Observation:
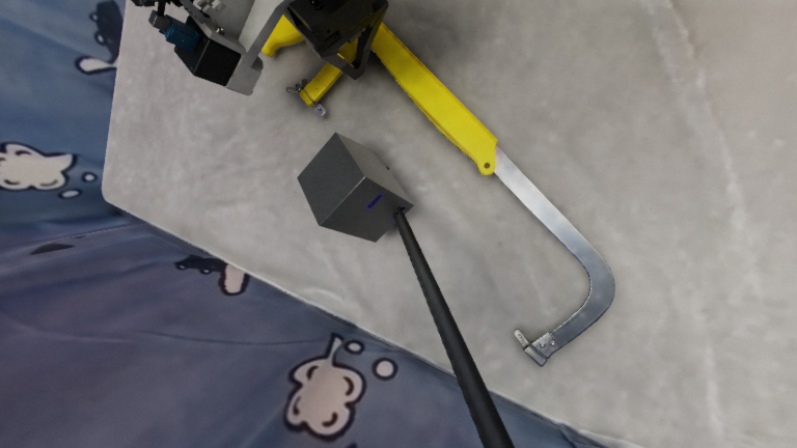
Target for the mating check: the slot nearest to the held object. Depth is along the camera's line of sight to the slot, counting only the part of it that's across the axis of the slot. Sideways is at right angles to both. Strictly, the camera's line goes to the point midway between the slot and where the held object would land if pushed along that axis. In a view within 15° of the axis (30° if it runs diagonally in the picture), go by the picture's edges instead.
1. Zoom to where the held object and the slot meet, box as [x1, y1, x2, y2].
[350, 160, 460, 270]
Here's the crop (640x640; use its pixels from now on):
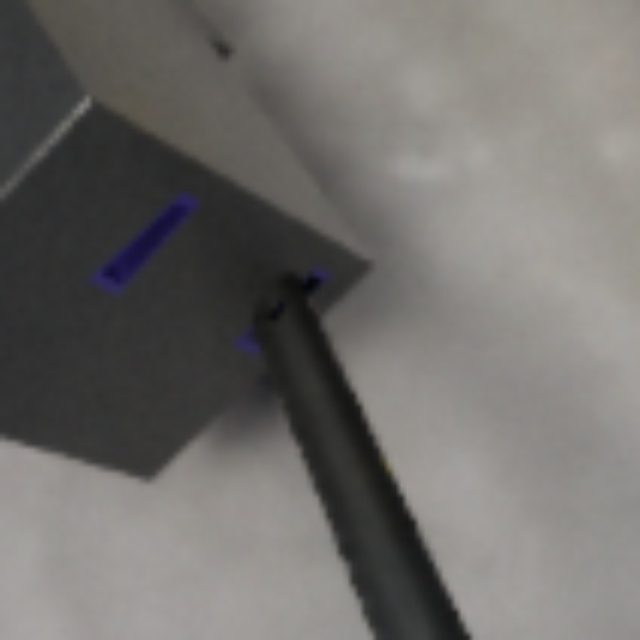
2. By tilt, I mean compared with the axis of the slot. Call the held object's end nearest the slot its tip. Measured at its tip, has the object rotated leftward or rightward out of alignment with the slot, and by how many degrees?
Rightward, 5°
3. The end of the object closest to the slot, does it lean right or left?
It leans right.
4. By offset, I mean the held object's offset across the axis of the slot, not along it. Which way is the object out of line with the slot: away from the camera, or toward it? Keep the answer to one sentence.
It is out of line toward the camera.
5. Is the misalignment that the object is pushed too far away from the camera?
No
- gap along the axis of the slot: 1.2 mm
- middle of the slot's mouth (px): (285, 311)
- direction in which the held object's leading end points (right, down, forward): [-0.20, -0.49, 0.85]
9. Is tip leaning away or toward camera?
away
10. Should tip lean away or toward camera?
toward
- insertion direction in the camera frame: [-0.47, -0.71, 0.52]
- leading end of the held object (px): (269, 288)
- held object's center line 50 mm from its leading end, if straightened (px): (449, 551)
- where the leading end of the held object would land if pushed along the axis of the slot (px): (265, 283)
